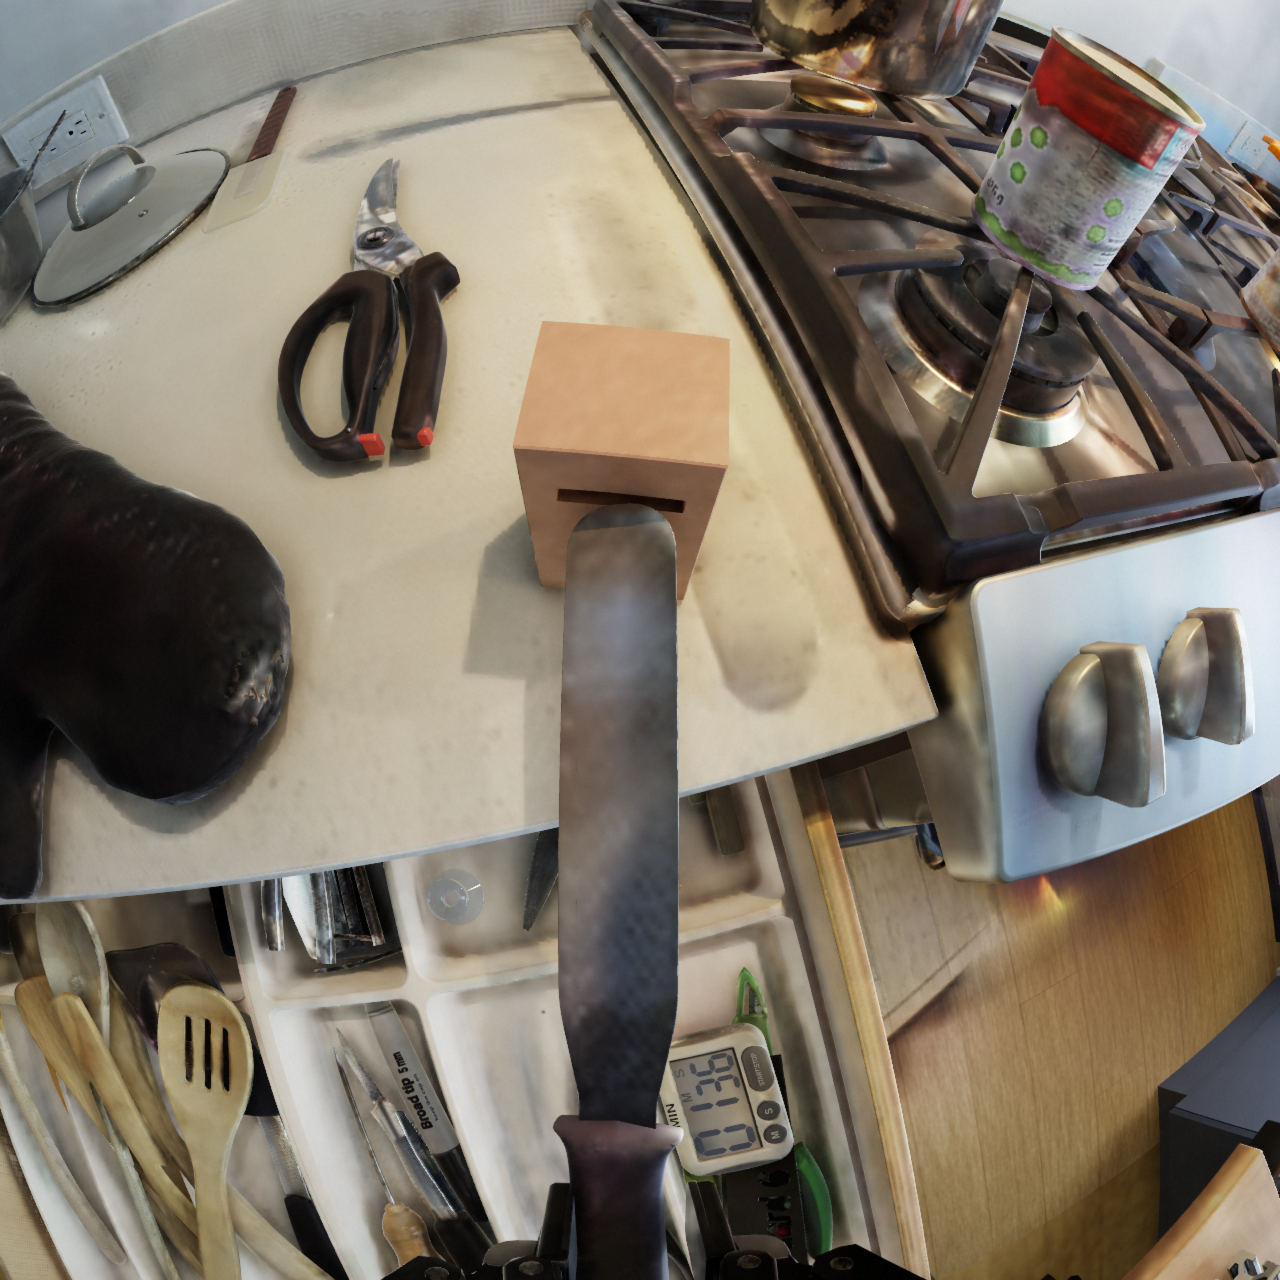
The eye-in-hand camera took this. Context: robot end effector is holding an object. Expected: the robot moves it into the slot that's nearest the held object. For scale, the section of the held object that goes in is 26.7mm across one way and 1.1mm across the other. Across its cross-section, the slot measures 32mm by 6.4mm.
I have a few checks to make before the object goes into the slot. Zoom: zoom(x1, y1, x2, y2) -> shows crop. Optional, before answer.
zoom(370, 370, 940, 940)
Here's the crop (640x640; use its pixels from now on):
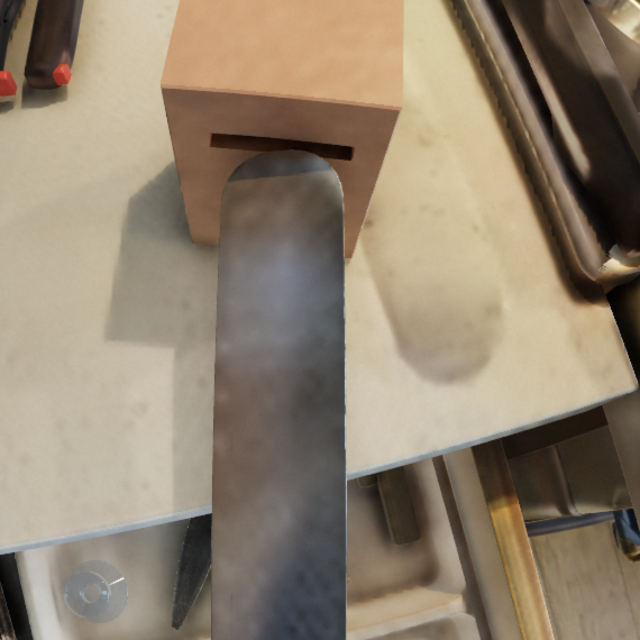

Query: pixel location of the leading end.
(280, 150)

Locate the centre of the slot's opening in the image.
(280, 146)

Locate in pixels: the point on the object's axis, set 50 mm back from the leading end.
(280, 384)

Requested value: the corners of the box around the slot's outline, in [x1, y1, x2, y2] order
[207, 132, 355, 160]

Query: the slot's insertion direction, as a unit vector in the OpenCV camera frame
[0.08, -0.95, 0.31]

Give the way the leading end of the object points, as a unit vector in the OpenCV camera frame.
[-0.01, -0.98, 0.18]

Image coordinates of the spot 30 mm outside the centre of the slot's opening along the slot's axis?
(266, 274)

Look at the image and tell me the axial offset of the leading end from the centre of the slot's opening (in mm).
1 mm

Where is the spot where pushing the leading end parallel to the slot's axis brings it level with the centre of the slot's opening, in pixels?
(281, 145)

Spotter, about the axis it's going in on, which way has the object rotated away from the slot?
Counterclockwise

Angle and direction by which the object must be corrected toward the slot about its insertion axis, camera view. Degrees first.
14° clockwise

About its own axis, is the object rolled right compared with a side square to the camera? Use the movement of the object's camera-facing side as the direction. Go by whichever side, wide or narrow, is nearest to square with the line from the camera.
no

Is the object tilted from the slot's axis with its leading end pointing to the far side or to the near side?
near side

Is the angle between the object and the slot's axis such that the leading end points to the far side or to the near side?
near side

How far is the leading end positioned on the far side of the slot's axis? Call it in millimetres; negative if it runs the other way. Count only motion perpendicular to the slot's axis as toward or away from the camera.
-1

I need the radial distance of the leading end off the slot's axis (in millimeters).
1 mm
